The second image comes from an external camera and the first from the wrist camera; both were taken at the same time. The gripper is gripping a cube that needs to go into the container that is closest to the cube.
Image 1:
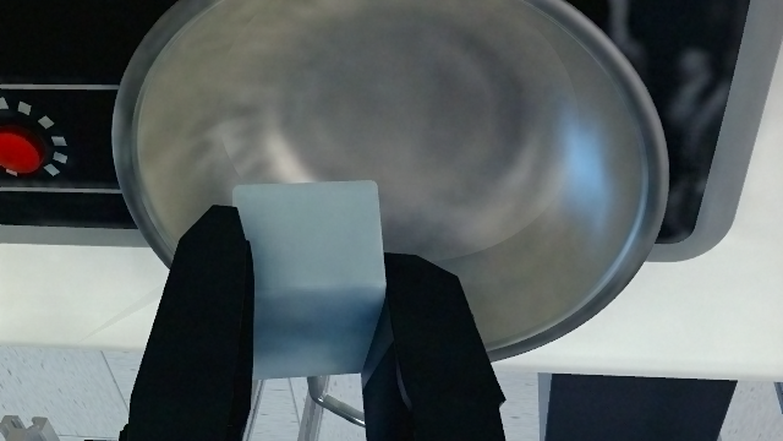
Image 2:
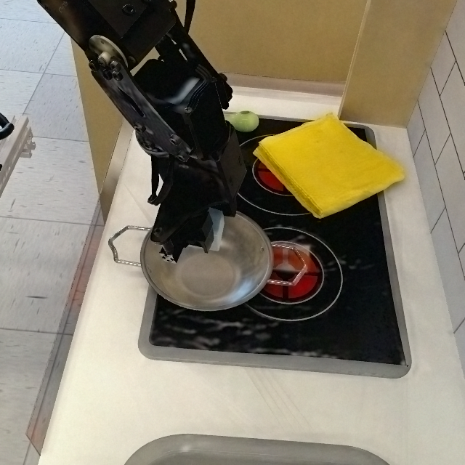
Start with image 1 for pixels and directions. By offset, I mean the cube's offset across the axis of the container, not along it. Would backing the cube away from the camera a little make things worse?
Yes
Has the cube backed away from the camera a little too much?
Yes
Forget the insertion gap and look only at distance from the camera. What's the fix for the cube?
Move it toward the camera.
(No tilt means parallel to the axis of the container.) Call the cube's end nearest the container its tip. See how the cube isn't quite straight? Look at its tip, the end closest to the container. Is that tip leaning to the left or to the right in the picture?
Left
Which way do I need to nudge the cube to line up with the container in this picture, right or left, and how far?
Right, 12.2 mm
